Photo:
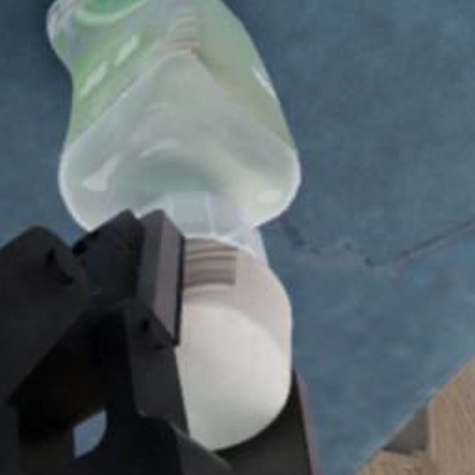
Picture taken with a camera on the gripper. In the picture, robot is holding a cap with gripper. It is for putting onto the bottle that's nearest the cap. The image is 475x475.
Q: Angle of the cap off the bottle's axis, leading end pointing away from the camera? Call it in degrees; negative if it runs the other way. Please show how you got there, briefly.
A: If it were straight, the cap would be seen about 41° from end-on
It's seen about 36° from end-on
Its tail end leans 41 - 36 = 5° nearer to the camera, so its leading end points further from the camera
Answer: +5

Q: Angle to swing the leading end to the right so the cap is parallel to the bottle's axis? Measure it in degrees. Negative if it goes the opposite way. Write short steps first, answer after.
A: Leading end at (196, 319)
20 mm back along its center line: (188, 383)
If it were straight, that would be at (205, 389)
The difference has a component of 16.1 px to the left
At about 5.4 px/mm, that's 16.1 / 5.4 = 3.0 mm
Its tail end leans asin(3.0 / 20) = 9° that way, so its leading end points to the right
Answer: -9
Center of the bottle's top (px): (194, 297)
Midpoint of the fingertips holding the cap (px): (195, 337)
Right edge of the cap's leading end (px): (291, 316)
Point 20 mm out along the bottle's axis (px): (202, 362)
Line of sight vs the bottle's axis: 39 degrees
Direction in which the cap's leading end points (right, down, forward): [0.07, -0.62, 0.78]
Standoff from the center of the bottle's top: 7.0 mm
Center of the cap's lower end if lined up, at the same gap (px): (197, 318)
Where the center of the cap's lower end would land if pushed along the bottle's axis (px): (193, 298)
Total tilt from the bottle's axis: 10 degrees
